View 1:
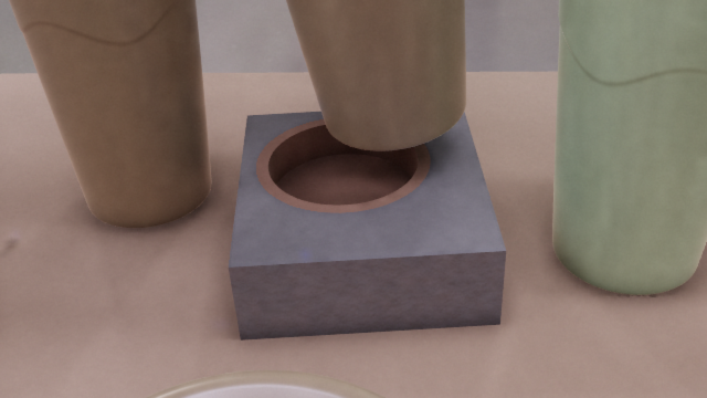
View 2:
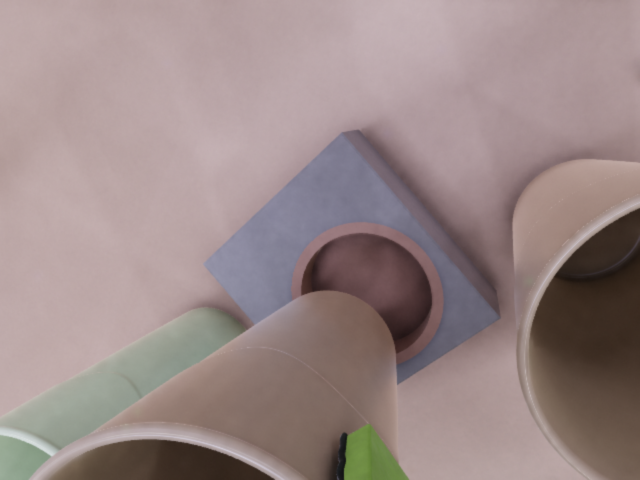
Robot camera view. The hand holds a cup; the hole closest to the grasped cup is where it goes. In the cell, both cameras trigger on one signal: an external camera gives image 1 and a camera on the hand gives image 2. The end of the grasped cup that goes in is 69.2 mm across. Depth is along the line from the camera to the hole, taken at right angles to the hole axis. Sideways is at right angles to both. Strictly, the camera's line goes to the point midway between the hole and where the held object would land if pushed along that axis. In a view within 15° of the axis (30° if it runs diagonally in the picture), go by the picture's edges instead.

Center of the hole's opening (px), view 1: (343,160)
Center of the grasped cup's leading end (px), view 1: (395,111)
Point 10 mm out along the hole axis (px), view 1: (341,142)
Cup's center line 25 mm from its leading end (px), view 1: (387,64)
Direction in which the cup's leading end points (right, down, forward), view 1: [0.17, 0.78, 0.61]
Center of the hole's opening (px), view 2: (364,297)
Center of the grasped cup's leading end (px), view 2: (331,352)
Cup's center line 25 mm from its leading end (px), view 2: (320,371)
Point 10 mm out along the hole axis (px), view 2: (360,304)
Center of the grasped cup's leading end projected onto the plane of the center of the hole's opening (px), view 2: (340,336)
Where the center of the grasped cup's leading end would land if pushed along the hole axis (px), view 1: (395,147)

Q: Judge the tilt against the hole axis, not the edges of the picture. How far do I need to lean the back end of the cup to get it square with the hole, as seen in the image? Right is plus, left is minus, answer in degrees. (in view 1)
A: 7°

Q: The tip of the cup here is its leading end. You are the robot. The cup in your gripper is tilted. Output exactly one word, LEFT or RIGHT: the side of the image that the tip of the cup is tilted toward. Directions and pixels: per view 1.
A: RIGHT

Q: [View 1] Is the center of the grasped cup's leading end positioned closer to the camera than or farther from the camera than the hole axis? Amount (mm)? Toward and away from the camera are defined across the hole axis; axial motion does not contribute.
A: 10.0 mm farther

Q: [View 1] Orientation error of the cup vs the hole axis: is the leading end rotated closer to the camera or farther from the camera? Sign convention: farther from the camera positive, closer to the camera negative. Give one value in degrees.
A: 2

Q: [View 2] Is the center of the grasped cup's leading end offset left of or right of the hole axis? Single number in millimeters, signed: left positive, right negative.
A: 1.0
